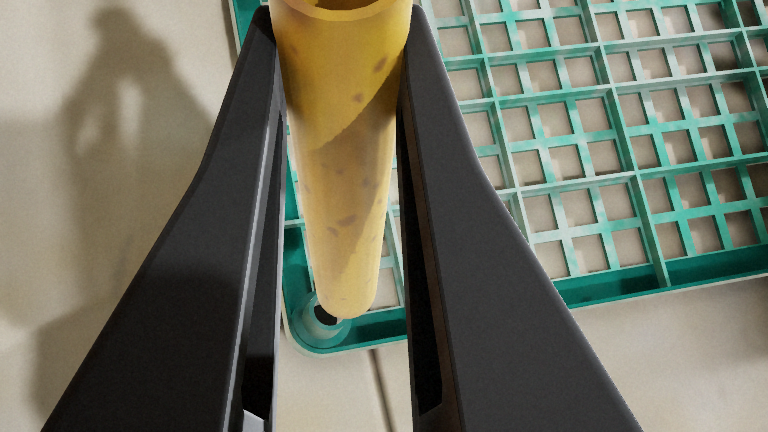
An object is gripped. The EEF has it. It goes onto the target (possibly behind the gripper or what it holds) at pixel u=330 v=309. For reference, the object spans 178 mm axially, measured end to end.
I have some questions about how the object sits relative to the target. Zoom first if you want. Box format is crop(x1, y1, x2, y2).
crop(250, 230, 390, 370)
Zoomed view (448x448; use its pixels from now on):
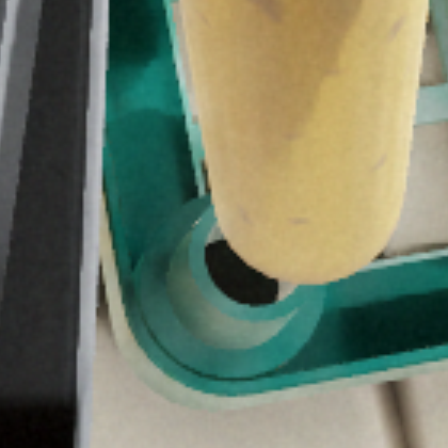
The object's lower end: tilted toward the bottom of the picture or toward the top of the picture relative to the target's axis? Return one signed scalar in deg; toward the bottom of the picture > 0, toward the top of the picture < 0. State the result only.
3
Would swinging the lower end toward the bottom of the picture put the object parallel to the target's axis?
No
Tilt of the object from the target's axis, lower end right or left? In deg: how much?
9 deg right
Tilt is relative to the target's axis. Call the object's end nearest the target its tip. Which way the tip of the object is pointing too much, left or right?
It points too much to the right.
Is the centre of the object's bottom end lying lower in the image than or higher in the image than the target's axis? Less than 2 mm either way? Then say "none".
none
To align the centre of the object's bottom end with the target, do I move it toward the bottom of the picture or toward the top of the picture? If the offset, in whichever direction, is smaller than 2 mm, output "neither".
neither
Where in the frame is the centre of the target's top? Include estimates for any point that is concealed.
[256, 254]
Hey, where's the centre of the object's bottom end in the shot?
[308, 190]
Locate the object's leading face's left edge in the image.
[212, 190]
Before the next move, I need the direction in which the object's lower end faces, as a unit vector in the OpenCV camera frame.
[-0.04, 0.32, 0.95]
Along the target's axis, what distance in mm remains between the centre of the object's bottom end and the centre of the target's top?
Unclear when looking along the axis: about 13 to 45 mm. A side view would help.
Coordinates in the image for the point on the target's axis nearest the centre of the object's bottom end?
[302, 197]
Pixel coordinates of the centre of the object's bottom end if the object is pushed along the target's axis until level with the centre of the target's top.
[261, 249]
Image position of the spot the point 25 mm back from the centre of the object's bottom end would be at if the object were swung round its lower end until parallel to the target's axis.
[347, 141]
